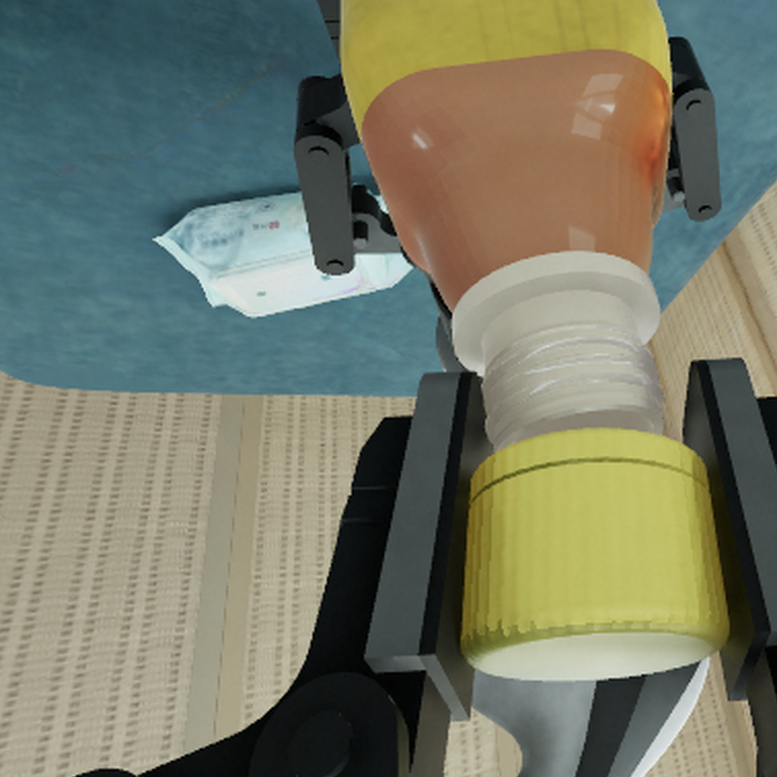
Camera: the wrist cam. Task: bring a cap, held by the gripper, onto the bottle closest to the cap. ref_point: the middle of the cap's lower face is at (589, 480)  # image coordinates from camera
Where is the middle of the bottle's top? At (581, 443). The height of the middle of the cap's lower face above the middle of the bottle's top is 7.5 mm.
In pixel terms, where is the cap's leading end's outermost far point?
(596, 521)
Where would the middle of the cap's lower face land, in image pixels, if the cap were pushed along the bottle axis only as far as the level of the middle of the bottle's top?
(579, 428)
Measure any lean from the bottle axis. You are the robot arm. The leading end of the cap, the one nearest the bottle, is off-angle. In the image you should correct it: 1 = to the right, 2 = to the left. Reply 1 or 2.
2
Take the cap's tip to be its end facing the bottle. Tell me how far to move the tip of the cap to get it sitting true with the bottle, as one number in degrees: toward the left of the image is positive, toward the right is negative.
8°
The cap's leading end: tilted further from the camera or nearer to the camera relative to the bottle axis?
Further
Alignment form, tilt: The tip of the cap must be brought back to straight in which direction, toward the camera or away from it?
The tip must be brought back 5° toward the camera.
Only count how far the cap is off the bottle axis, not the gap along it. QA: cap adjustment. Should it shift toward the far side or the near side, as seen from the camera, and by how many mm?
Far side, 5.8 mm
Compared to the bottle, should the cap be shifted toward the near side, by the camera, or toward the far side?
Toward the far side, 5.8 mm.
